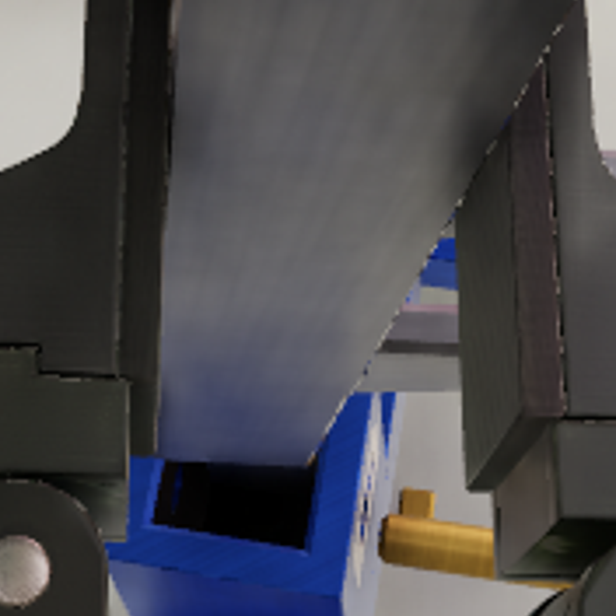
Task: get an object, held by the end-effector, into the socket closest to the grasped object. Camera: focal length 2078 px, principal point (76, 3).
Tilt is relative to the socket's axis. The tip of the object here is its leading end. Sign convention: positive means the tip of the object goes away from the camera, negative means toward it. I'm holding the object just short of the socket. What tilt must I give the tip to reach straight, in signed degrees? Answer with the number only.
-12

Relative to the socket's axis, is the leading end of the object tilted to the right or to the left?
left

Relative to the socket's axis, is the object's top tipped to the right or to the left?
right

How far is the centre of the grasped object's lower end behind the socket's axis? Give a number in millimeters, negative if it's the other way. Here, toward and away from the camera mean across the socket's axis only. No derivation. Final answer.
2.1

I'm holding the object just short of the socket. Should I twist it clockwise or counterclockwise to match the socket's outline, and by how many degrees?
Clockwise, 8 degrees.

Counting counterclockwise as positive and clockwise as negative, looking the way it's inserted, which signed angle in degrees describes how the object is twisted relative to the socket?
8°

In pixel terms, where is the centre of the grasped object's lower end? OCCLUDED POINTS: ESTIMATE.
(232, 382)

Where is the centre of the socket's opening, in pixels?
(239, 459)

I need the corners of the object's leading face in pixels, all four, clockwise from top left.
(155, 300), (313, 307), (311, 468), (148, 459)

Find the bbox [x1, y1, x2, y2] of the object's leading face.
[148, 300, 313, 468]

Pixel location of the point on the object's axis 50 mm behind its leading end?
(254, 294)

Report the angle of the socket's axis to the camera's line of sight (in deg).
19°

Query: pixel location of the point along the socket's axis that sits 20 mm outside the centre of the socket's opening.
(226, 406)

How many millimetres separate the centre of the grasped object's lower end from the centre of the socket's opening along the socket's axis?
21.9 mm

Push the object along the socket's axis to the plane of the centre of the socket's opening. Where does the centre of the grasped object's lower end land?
(246, 442)

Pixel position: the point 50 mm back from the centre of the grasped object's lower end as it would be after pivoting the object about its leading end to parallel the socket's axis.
(189, 209)

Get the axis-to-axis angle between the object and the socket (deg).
13°
